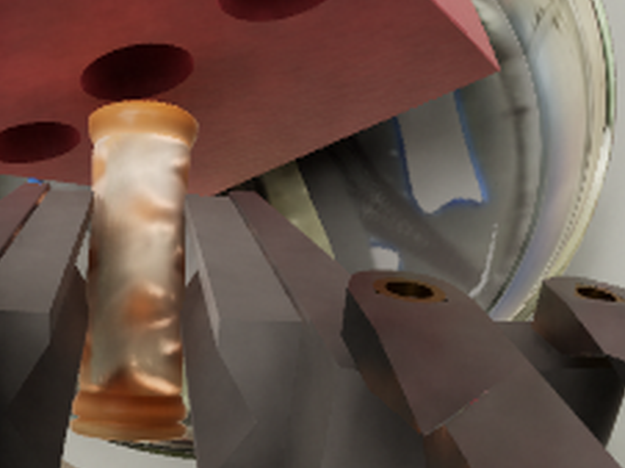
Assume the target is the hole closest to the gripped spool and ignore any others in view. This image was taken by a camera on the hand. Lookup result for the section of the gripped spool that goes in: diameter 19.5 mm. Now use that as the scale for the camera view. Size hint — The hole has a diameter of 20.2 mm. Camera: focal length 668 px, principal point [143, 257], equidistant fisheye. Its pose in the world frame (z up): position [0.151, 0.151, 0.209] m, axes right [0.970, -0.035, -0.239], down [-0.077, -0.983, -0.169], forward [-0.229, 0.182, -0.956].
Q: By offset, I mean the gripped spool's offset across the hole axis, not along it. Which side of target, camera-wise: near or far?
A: Far.
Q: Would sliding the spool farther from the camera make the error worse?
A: Yes
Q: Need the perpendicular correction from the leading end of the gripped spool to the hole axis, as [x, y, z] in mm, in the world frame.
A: [1.6, 0.2, 6.3]
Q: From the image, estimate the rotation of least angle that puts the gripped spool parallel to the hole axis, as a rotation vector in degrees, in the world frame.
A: [-1, 0, 13]
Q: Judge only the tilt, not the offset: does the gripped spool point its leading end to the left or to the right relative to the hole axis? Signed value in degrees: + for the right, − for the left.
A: +13
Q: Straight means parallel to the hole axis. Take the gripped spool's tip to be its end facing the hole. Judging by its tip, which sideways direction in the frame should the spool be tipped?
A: Left
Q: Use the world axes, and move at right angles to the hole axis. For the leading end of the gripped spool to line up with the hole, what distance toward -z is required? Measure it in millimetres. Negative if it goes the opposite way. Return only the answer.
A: -6.3
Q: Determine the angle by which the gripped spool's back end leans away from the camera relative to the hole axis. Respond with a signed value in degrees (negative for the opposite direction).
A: +3
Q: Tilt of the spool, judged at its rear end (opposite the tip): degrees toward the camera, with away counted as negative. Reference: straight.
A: -3°
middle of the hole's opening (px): [137, 74]
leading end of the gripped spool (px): [143, 119]
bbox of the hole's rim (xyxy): [80, 43, 194, 100]
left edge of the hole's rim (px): [80, 85]
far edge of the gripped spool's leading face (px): [147, 137]
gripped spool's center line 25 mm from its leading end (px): [136, 257]
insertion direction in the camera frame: [-0.18, -0.96, 0.21]
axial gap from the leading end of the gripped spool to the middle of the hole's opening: 6.0 mm
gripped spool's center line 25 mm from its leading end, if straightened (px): [169, 253]
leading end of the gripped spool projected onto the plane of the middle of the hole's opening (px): [137, 90]
